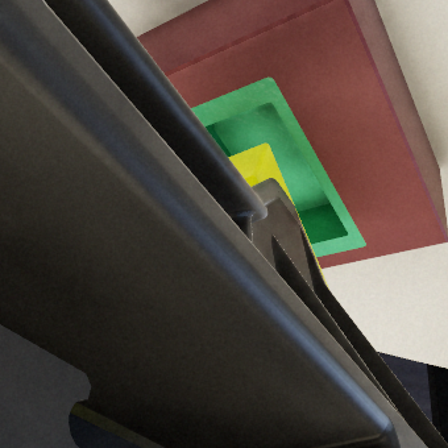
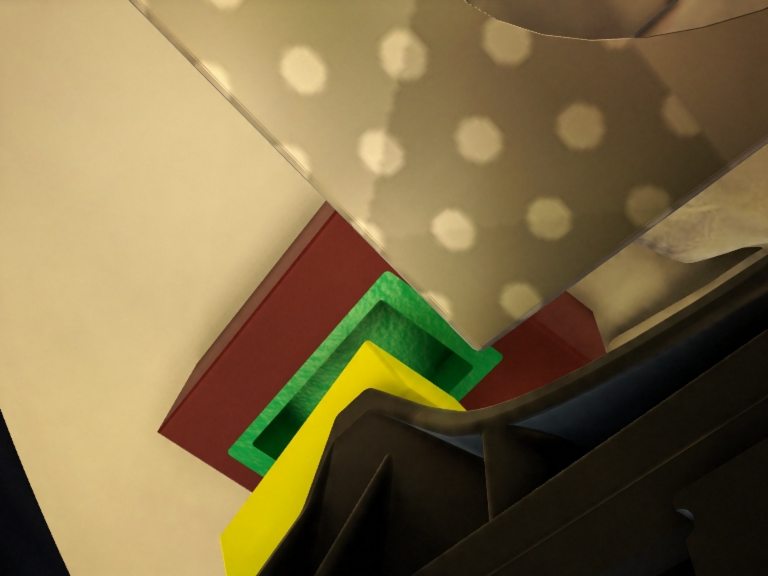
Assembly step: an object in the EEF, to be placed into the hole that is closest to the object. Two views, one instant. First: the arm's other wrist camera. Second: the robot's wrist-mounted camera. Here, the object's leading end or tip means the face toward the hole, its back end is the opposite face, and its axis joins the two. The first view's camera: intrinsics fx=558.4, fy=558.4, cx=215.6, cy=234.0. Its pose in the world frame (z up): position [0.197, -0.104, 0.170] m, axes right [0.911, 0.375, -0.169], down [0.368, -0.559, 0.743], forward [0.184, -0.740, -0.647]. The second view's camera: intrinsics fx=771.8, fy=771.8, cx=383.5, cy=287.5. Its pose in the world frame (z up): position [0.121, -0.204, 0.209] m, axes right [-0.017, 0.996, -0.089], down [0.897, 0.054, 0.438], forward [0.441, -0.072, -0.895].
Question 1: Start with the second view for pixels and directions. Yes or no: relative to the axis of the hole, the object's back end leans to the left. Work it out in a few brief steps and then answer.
Leading end at [339, 465]
10 mm back along its center line: [349, 486]
If it were straight, that would be at [333, 493]
The difference has a component of 14.4 px to the right
At about 4.35 px/mm, that's 14.4 / 4.35 = 3.3 mm
Its back end leans asin(3.3 / 10) = 19° that way, so its leading end points to the left
=> no

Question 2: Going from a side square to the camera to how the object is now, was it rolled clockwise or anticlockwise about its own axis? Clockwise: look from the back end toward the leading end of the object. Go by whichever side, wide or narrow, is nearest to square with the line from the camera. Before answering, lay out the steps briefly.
Across its leading end, its midline runs from [267, 561] to [412, 368]
Square to the camera, that would run from [228, 525] to [445, 409]
So it's rolled about 29° anticlockwise
=> anticlockwise

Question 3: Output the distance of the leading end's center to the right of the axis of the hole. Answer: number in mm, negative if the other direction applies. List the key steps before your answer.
Leading end at [339, 465], hole at [358, 407]
Gap along the axis ≈ 24.4 mm
Pushed straight in, it lands at [352, 407]
Its miss has a component of 5.6 px to the left
Scale that way ≈ 3.7 px/mm
Offset = 5.6 / 3.7 = 1.5 mm
=> -1.5

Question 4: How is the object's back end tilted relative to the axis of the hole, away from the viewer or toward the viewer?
toward

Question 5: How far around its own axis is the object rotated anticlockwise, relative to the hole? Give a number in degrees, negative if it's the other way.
-2

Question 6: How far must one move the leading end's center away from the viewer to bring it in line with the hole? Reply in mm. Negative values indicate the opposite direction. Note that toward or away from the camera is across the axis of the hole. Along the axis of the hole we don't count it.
-0.5
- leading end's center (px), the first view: [260, 247]
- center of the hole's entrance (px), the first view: [270, 188]
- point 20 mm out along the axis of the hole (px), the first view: [263, 233]
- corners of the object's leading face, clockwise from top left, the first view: [175, 177], [268, 140], [340, 314], [253, 338]
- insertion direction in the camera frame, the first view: [0.17, -0.74, 0.65]
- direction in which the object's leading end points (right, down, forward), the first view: [0.18, -0.41, 0.90]
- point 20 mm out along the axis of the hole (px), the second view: [348, 454]
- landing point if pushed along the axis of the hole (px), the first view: [269, 191]

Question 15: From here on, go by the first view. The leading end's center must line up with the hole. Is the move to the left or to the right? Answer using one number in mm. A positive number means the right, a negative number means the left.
0.3

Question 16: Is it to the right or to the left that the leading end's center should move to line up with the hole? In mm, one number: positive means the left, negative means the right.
-0.3

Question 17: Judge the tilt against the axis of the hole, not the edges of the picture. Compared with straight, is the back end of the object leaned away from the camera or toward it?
Toward the camera

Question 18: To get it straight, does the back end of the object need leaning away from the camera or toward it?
Away from the camera
